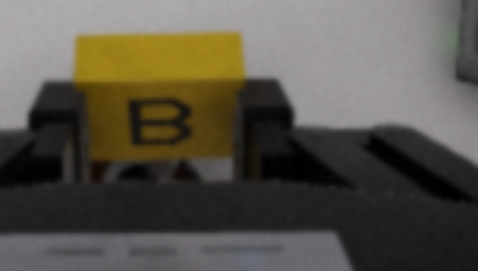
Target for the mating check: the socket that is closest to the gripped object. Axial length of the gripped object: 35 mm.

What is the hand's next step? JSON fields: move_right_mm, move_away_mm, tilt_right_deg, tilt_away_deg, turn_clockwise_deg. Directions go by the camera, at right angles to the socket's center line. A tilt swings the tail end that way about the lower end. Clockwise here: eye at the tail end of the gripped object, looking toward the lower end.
{"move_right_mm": -4.4, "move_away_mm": -0.3, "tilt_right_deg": 1, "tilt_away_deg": -10, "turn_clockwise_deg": 0}
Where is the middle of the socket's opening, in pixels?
(138, 186)
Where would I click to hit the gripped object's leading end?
(161, 168)
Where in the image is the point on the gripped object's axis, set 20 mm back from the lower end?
(160, 109)
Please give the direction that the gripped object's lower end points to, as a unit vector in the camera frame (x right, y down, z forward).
[0.01, 0.65, 0.76]
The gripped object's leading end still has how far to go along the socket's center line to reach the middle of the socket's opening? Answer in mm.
9.3 mm
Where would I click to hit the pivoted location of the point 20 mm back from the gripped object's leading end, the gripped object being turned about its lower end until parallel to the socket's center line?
(162, 127)
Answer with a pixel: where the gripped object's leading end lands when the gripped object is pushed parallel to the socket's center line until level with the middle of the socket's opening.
(161, 184)
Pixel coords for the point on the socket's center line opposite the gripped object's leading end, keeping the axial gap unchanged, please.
(137, 170)
